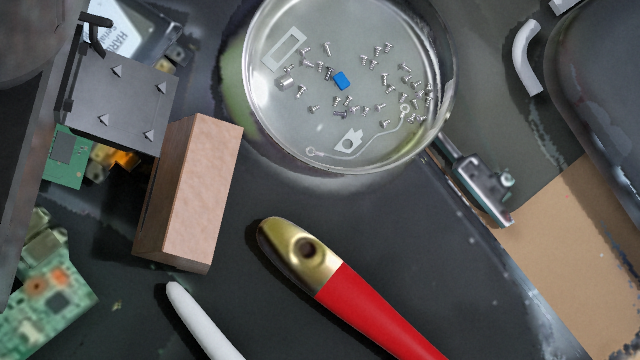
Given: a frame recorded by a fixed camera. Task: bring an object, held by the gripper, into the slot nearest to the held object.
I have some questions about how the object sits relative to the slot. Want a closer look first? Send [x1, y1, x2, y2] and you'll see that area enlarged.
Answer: [20, 140, 230, 350]
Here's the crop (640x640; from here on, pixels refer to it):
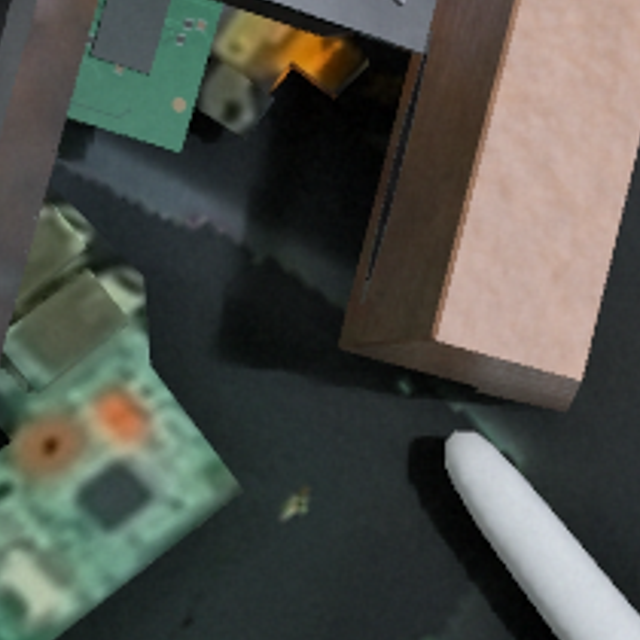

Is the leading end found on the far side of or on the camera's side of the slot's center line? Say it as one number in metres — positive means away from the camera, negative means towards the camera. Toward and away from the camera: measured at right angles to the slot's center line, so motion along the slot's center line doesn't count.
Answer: 0.006

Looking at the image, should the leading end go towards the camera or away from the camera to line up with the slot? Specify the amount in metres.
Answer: towards, 0.006 m

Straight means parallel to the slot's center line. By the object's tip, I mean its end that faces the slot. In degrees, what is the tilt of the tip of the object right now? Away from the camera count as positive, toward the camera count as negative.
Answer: +3°

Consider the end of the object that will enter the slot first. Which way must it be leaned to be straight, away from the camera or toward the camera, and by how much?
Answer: Toward the camera, 3°

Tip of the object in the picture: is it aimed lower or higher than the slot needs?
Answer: lower

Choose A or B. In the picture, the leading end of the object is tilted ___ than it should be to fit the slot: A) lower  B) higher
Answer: A

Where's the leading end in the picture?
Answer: (210,42)

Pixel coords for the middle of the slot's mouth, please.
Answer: (397,165)

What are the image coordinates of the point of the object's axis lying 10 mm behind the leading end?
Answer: (138,18)

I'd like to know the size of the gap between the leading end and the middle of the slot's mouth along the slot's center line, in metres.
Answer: 0.027 m

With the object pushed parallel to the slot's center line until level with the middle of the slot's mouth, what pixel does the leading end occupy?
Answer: (403,101)
